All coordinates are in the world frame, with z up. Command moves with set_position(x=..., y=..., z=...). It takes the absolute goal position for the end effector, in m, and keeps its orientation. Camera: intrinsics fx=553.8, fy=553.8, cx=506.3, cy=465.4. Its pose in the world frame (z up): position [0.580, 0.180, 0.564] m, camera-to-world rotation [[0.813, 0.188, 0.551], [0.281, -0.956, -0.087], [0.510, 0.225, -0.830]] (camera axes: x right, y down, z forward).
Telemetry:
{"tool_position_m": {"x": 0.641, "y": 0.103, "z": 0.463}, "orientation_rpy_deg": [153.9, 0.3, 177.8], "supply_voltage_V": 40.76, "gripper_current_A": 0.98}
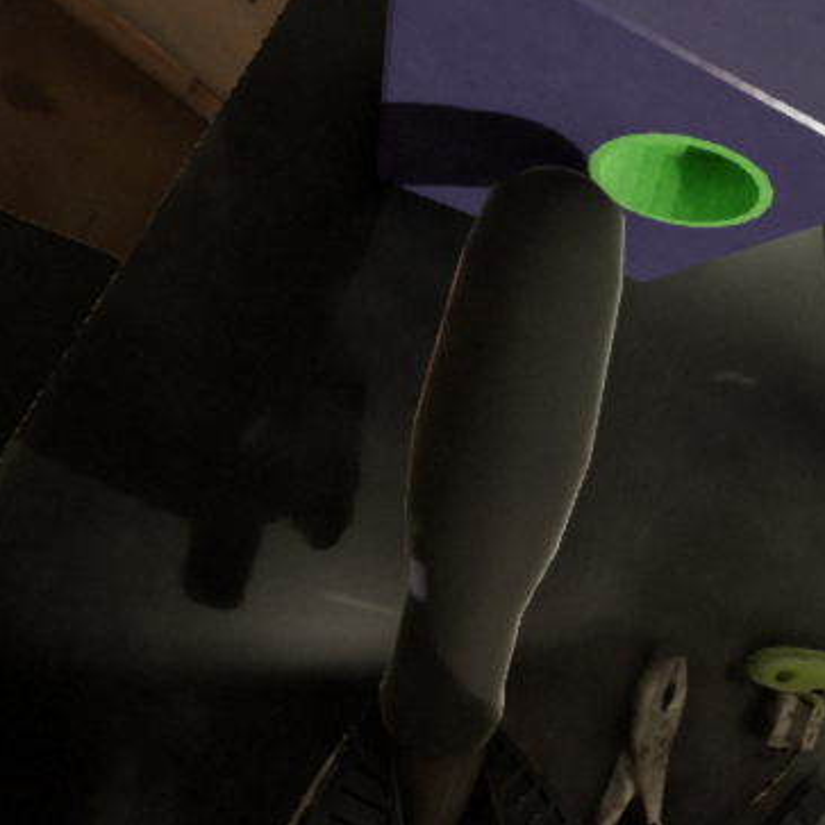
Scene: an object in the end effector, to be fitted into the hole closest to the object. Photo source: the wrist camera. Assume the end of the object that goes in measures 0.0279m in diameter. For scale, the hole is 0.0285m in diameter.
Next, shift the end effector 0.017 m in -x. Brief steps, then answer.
Now at {"x": 0.641, "y": 0.103, "z": 0.463}
Move by {"x": -0.017, "y": 0.000, "z": 0.000}
x: 0.641 - 0.017 = 0.624
y: 0.103 + 0.000 = 0.103
z: 0.463 + 0.000 = 0.463
So: set_position(x=0.624, y=0.103, z=0.463)
